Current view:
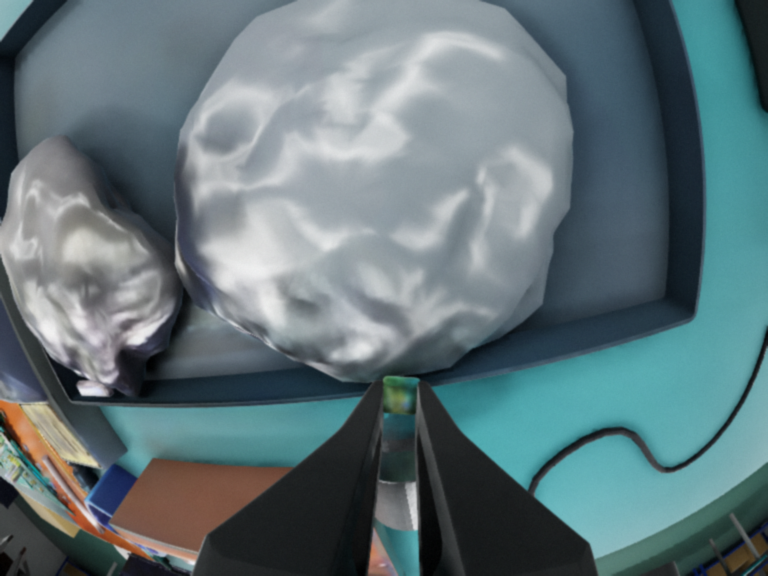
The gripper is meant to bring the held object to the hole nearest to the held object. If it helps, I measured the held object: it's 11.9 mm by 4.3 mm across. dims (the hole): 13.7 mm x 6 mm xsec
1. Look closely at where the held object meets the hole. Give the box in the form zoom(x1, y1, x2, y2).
zoom(340, 370, 450, 480)
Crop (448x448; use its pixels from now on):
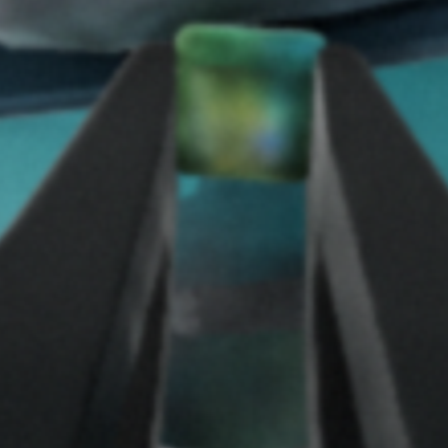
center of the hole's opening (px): (249, 306)
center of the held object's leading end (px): (241, 170)
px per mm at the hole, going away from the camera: 8.2
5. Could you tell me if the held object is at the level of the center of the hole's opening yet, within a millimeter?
no
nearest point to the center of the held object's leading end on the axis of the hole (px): (230, 201)
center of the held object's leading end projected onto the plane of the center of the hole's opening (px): (259, 275)
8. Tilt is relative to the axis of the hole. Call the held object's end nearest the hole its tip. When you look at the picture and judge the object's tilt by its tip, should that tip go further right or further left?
The tip should go further right.
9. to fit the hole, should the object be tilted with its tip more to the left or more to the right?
right
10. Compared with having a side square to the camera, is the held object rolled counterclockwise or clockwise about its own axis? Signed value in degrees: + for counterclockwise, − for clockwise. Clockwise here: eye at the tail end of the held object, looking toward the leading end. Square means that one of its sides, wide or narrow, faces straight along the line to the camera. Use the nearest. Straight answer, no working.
2
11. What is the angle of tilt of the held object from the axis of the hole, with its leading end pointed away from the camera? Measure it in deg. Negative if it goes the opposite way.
2
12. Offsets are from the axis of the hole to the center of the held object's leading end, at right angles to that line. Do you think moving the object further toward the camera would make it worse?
No
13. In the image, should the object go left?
Yes
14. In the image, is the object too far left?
No
